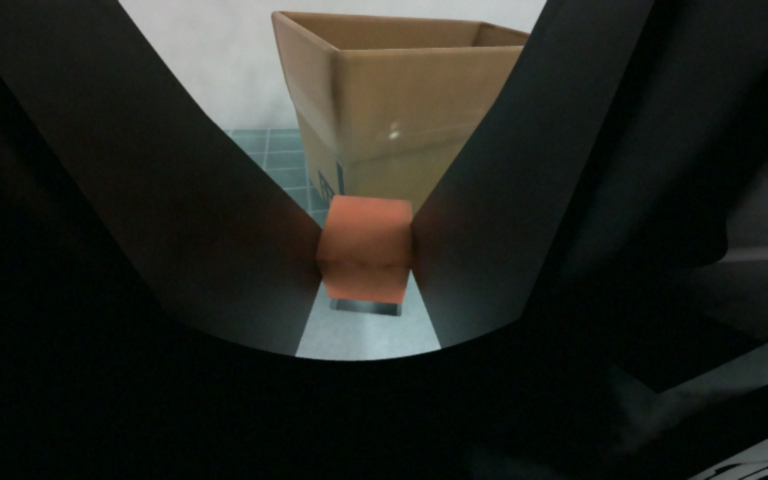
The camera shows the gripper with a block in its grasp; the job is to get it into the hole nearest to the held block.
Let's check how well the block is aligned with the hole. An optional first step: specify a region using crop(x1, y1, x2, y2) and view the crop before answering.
crop(270, 210, 420, 360)
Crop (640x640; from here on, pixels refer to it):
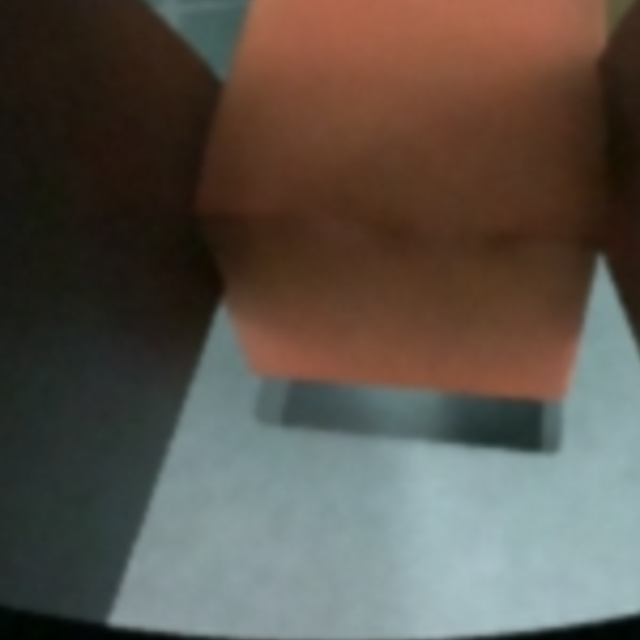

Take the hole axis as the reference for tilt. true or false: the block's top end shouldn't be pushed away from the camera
false

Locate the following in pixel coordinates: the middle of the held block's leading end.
(425, 253)

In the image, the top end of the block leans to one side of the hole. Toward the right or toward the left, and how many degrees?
Toward the left, 3°

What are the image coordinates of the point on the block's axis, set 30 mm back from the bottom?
(417, 99)

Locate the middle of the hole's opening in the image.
(424, 304)

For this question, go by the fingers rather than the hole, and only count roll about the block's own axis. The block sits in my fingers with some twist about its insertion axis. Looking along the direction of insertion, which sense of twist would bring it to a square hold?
Counterclockwise

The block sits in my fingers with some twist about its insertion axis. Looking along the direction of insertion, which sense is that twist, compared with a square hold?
Clockwise

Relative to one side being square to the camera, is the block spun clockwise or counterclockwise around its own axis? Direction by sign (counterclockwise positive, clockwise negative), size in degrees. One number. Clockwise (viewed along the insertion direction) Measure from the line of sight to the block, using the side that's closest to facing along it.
-9

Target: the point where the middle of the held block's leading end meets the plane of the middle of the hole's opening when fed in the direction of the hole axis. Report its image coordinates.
(421, 305)
